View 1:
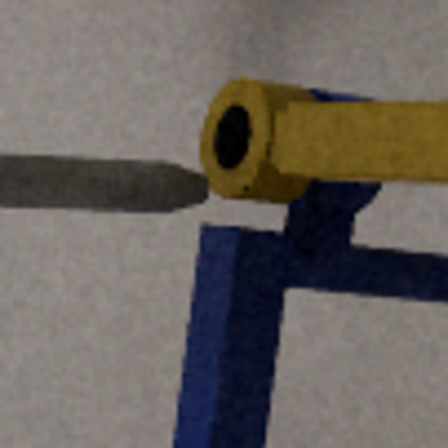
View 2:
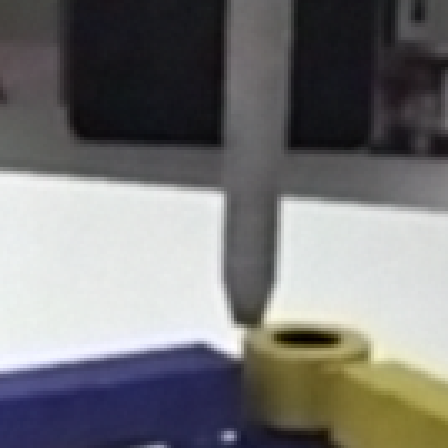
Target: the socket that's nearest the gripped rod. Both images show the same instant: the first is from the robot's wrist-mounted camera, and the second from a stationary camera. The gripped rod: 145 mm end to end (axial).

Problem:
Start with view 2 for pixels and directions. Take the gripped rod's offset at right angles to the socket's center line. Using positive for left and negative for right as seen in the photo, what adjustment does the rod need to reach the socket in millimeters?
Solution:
-6.3 mm

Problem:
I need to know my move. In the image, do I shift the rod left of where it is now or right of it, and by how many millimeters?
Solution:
Right of it, 6.3 mm

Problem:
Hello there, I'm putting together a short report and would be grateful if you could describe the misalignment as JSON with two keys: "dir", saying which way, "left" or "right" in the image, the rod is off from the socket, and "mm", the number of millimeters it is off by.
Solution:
{"dir": "left", "mm": 6.3}

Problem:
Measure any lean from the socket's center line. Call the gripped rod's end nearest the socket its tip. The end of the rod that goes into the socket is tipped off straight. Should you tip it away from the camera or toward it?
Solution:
toward

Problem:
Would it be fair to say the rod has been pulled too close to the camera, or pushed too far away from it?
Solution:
pulled

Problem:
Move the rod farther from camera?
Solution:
Yes
